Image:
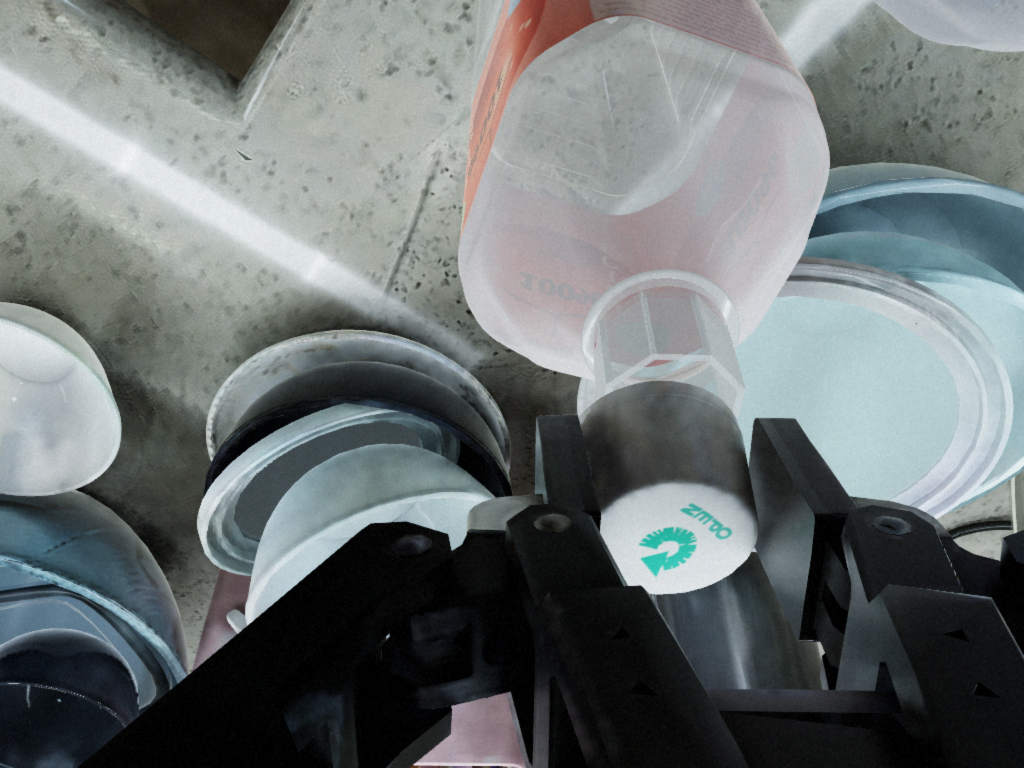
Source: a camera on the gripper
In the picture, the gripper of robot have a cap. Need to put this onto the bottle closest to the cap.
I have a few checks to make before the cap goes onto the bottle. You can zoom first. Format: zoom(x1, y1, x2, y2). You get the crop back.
zoom(500, 260, 830, 590)
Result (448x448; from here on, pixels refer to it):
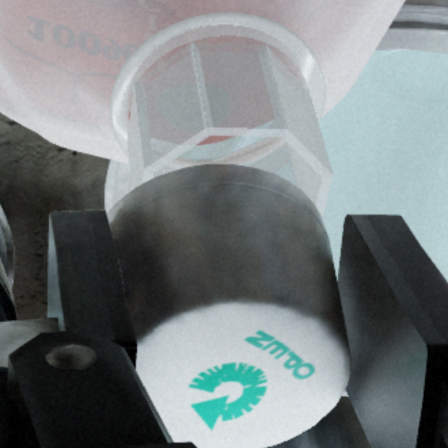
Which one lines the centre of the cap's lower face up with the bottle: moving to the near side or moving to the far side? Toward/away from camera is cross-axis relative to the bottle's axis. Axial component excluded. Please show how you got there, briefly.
Leading end at (207, 253), bottle at (233, 201)
Gap along the axis ≈ 5.6 mm
Pushed straight on, it lands at (202, 226)
Its miss has a component of 19.1 px to the far side
Scale that way ≈ 5.24 px/mm
Offset = 19.1 / 5.24 = 3.6 mm
=> Near side
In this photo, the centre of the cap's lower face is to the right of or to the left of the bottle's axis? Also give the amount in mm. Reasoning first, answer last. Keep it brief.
Leading end at (207, 253), bottle at (233, 201)
Gap along the axis ≈ 5.6 mm
Pushed straight on, it lands at (202, 226)
Its miss has a component of 34.2 px left
Scale that way ≈ 7.2 px/mm
Offset = 34.2 / 7.2 = 4.8 mm
=> Left, 4.8 mm
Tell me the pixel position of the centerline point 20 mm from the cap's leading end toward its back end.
(225, 363)
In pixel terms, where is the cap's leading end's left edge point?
(89, 273)
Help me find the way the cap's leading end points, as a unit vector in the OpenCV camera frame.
[0.00, -0.64, 0.77]
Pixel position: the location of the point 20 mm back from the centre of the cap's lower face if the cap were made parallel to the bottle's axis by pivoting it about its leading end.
(224, 363)
